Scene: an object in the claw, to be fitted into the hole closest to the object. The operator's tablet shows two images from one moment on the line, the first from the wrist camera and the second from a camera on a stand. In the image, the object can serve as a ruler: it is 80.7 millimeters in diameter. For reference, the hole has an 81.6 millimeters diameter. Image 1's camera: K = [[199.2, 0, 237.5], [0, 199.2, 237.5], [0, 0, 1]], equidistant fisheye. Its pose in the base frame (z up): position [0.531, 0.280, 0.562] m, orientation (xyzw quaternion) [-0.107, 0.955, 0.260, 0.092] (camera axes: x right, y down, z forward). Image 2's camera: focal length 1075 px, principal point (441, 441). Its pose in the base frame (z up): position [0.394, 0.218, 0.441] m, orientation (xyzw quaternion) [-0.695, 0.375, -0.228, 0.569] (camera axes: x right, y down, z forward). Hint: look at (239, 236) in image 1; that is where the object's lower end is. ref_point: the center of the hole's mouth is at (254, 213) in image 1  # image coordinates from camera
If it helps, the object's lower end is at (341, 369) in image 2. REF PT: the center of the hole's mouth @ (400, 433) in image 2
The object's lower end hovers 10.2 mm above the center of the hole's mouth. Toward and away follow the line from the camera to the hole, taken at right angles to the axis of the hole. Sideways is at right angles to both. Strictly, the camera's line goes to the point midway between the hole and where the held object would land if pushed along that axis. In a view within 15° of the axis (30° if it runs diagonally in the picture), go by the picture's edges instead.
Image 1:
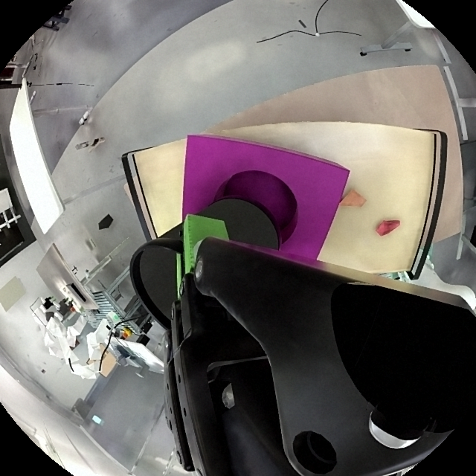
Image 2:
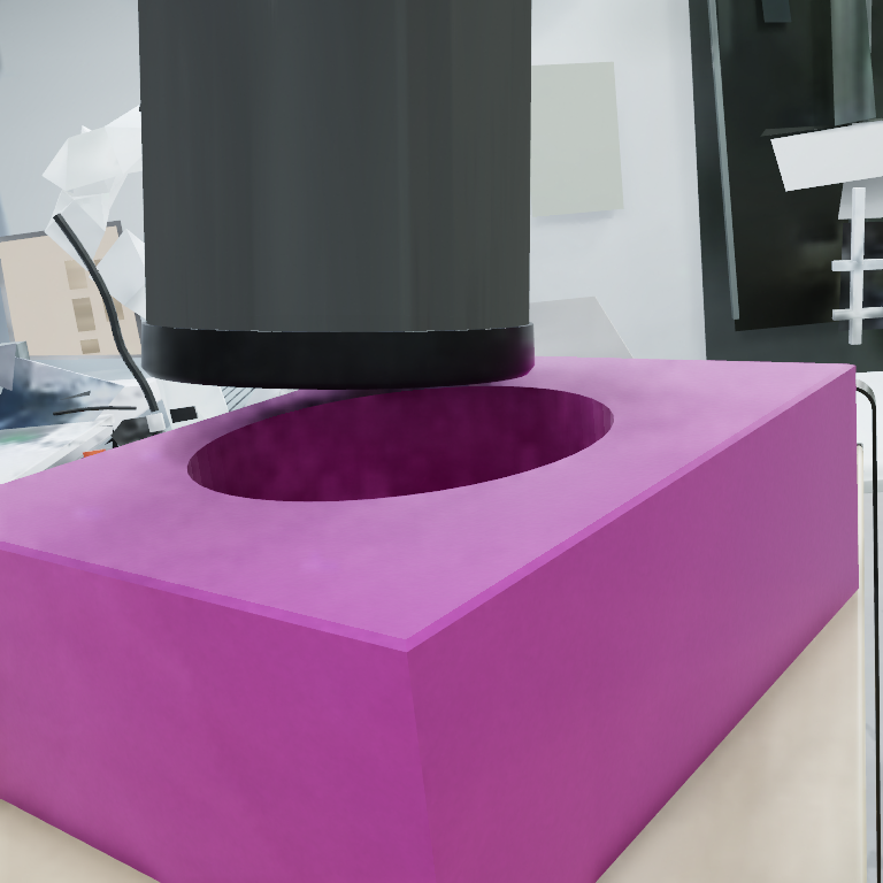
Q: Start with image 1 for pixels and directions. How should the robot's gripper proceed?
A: Tilt the object's back end 9° right, pivoting on its leading end. Move the object 4 mm right and 23 mm to the near side. Then slide it straight in.
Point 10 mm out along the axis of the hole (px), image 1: (252, 218)
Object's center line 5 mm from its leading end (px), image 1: (237, 238)
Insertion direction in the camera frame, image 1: [0.23, -0.48, 0.85]
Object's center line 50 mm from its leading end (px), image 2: (339, 123)
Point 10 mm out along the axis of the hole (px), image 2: (394, 383)
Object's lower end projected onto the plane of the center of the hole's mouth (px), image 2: (347, 416)
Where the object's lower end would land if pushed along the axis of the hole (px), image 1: (241, 231)
